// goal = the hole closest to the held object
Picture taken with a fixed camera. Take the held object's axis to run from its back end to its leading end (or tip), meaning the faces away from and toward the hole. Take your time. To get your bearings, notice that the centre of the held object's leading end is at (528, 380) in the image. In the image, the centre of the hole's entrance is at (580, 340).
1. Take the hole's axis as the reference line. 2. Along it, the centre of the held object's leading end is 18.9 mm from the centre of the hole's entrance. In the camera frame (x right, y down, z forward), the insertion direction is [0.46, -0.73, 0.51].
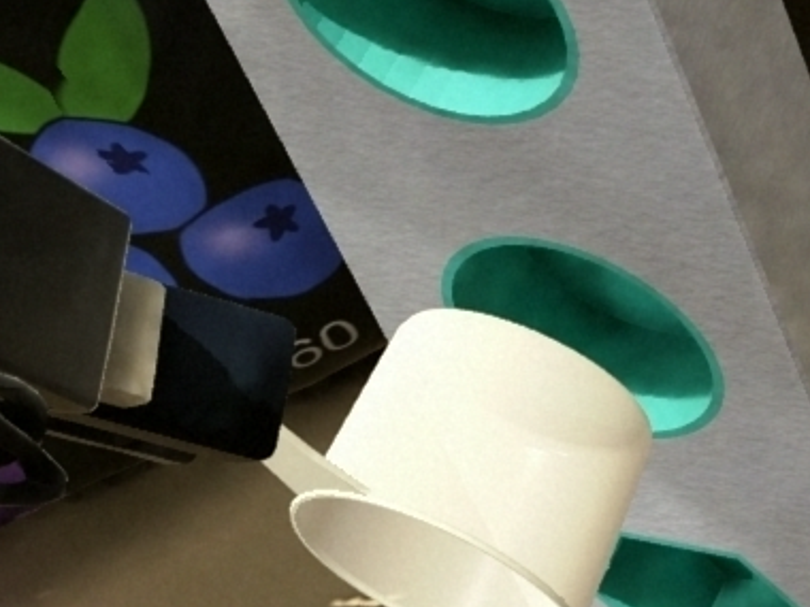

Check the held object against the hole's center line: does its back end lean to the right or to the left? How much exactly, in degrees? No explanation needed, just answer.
3° right
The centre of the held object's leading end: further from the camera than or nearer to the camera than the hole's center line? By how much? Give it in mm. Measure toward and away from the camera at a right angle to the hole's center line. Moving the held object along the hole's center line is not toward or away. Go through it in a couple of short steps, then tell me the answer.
Leading end at (528, 380), hole at (580, 340)
Gap along the axis ≈ 18.9 mm
Pushed straight in, it lands at (576, 291)
Its miss has a component of 40.6 px nearer to the camera
Scale that way ≈ 3.18 px/mm
Offset = 40.6 / 3.18 = 12.8 mm
Final answer: 12.8 mm nearer
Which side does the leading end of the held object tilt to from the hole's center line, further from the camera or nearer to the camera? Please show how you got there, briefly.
If it were straight, the held object would be seen about 60° from end-on
It's seen about 68° from end-on
Its back end leans 68 - 60 = 8° further from the camera, so its leading end points nearer to the camera
Final answer: nearer
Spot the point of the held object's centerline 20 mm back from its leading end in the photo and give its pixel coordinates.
(477, 487)
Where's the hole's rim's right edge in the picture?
(706, 408)
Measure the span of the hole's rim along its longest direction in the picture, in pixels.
285
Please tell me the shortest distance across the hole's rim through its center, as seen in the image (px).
146
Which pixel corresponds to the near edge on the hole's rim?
(616, 273)
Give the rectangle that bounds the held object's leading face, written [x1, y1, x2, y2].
[404, 304, 655, 453]
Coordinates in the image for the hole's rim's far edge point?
(546, 402)
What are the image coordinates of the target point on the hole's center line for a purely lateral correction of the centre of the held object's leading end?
(533, 427)
